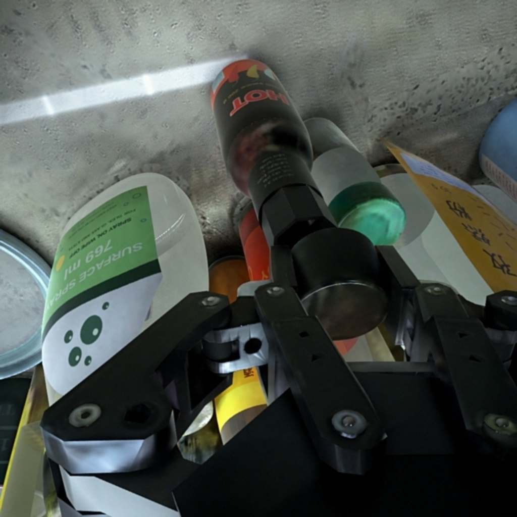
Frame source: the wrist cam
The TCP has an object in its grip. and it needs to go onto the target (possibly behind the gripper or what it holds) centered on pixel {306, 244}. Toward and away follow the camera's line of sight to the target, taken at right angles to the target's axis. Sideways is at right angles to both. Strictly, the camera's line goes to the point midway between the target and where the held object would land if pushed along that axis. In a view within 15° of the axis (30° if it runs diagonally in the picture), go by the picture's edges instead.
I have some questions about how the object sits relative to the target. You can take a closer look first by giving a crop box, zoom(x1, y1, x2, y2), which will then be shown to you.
zoom(250, 170, 420, 340)
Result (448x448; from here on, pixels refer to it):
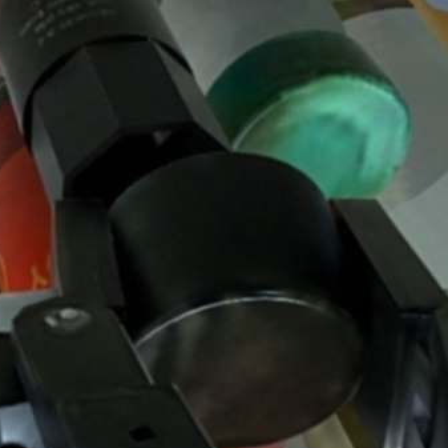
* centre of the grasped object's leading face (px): [213, 240]
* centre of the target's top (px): [147, 196]
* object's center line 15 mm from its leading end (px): [228, 318]
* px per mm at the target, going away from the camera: 4.8
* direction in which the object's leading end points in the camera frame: [-0.03, -0.70, 0.72]
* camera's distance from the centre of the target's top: 17.6 cm
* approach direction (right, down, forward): [-0.19, -0.65, 0.73]
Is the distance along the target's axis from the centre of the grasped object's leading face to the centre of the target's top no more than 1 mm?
no
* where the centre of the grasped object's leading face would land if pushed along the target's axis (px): [190, 193]
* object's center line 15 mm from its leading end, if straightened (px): [247, 313]
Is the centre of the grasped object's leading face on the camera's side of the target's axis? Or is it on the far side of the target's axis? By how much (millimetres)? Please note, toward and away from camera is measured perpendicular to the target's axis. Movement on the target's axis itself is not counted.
far side, 3.0 mm
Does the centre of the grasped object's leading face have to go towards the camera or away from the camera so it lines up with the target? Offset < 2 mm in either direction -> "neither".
towards
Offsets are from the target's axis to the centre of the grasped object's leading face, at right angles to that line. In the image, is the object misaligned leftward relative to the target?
No
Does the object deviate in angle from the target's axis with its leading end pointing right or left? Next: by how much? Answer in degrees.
right, 10°
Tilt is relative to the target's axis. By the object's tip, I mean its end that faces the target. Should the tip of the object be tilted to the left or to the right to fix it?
The tip should be tilted to the left.
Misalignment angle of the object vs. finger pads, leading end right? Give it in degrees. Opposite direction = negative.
-1
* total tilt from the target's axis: 10°
